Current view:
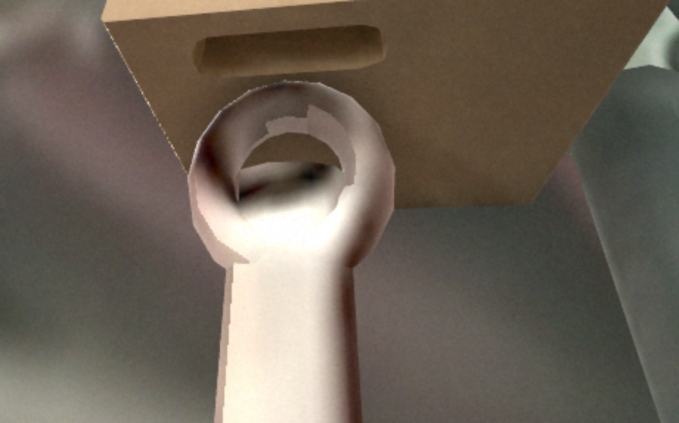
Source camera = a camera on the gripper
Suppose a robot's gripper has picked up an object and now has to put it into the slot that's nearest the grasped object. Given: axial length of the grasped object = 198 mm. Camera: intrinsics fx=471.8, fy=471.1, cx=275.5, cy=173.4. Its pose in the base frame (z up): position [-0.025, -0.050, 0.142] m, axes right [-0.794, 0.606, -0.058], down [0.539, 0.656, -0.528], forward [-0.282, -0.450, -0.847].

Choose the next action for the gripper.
Swing the object's rear end 2° closer to the camera, pivoting on its leading end. Move the object 3.5 mm closer to the camera. Then push it straight in.
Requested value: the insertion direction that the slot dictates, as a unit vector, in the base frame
[-0.63, -0.77, 0.00]
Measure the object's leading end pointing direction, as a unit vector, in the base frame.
[-0.63, -0.78, 0.04]
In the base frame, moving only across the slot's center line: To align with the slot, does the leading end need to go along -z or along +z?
+z
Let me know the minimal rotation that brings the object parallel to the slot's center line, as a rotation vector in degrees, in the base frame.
[2, -1, 0]
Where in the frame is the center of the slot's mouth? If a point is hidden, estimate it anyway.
[287, 53]
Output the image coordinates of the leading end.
[288, 84]
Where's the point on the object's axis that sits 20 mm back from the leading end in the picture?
[286, 211]
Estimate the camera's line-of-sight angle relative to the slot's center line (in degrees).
44
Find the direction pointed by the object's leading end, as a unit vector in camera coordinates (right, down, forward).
[0.03, -0.87, 0.50]
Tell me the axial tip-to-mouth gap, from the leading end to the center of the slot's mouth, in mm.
2.6
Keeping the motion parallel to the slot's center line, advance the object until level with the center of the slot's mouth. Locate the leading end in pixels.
[288, 71]
